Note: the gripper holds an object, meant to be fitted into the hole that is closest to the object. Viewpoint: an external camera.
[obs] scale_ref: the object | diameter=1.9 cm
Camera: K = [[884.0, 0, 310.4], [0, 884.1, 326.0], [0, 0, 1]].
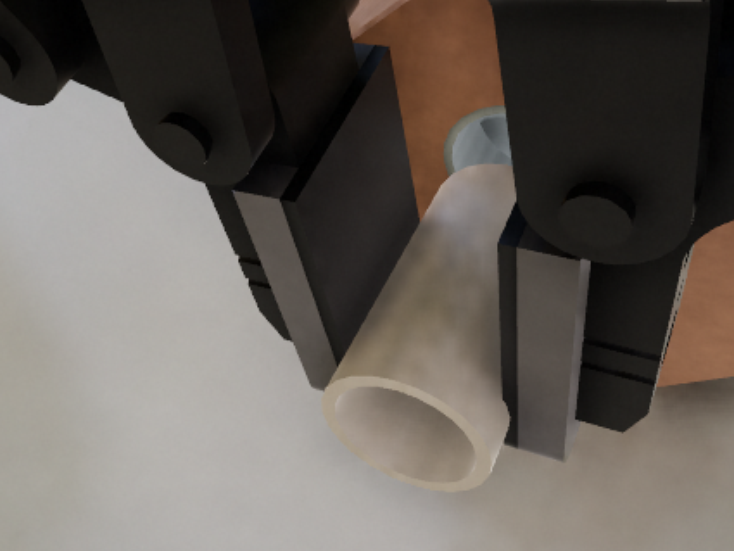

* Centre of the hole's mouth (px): (521, 171)
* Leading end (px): (506, 224)
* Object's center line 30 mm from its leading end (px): (417, 407)
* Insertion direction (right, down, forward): [0.42, -0.77, 0.48]
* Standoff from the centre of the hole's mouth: 14.9 mm
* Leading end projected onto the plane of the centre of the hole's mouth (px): (541, 145)
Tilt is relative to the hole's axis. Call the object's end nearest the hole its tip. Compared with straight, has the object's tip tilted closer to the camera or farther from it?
Farther from the camera.
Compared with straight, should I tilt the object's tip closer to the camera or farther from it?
Closer to the camera.
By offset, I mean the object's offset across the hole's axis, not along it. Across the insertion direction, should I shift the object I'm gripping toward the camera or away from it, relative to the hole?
I should shift it away from the camera.
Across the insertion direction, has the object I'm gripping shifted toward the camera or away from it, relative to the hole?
It has shifted toward the camera.
